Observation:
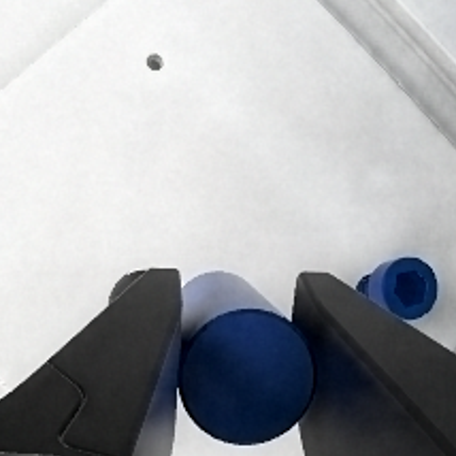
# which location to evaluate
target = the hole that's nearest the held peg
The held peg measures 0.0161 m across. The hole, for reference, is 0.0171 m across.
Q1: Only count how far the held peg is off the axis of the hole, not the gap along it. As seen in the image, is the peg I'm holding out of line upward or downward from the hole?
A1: downward
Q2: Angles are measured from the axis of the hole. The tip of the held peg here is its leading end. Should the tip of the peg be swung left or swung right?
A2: It should be swung left.
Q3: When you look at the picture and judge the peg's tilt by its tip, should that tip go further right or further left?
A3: The tip should go further left.
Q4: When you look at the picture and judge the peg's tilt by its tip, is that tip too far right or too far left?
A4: The tip is too far right.
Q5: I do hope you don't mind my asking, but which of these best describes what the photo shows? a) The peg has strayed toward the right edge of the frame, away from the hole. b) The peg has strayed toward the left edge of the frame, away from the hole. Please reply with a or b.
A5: a
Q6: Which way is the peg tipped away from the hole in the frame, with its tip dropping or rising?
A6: rising
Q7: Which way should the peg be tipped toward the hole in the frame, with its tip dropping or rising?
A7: dropping
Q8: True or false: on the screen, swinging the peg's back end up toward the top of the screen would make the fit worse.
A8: False
